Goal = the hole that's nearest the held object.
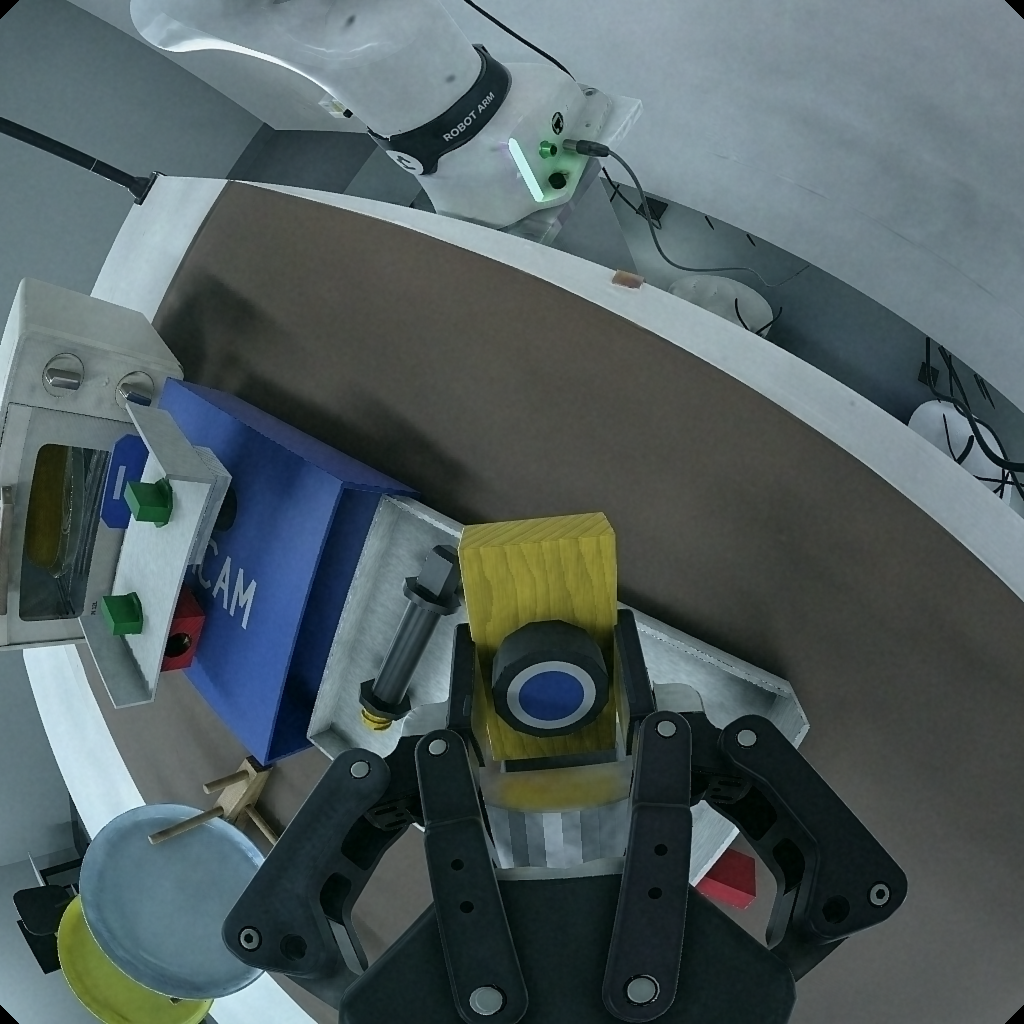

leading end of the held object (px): x=553, y=738
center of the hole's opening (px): x=561, y=756
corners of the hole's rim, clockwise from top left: x=503, y=751, x=616, y=740, x=626, y=760, x=500, y=772
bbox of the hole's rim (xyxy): [500, 740, 626, 772]
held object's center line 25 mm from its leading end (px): x=548, y=682
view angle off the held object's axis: 45 degrees
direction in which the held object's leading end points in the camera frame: [0.10, 0.95, 0.31]
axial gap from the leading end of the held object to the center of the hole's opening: 6.6 mm
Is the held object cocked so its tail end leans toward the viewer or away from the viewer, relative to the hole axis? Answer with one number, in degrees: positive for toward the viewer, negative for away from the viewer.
24
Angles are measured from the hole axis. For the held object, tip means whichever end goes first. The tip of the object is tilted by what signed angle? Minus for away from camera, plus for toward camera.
-24°
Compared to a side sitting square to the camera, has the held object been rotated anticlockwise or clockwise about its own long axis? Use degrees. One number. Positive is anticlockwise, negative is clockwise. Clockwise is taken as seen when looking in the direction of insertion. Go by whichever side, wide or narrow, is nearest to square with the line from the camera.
1
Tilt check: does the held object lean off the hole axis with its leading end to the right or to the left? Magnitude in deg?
0 degrees
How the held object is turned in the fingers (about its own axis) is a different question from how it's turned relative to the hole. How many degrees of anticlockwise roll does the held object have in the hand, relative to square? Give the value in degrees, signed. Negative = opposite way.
2
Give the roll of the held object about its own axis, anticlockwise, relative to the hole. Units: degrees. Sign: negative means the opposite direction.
0
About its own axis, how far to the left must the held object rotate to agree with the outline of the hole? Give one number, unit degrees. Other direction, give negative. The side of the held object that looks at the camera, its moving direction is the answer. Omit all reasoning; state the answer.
0
